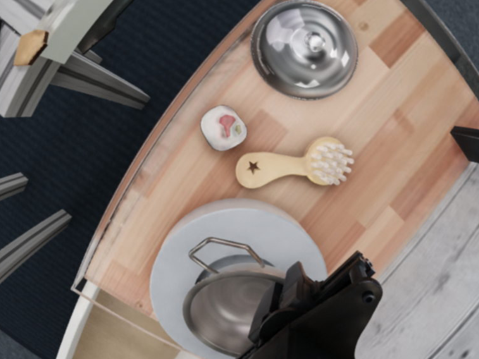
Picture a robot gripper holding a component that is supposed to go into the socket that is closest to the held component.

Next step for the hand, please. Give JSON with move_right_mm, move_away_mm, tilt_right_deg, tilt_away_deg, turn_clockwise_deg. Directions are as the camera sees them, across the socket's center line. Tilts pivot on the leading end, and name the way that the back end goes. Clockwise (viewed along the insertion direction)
{"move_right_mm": -11.7, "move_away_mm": 12.8, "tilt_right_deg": 14, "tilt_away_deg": -13, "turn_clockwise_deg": 0}
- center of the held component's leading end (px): [255, 293]
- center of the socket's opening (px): [240, 297]
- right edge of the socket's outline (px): [287, 289]
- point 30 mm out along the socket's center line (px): [244, 319]
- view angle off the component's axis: 46°
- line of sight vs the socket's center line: 32°
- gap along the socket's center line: 17.1 mm
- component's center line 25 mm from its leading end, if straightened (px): [259, 312]
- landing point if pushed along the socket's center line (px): [252, 282]
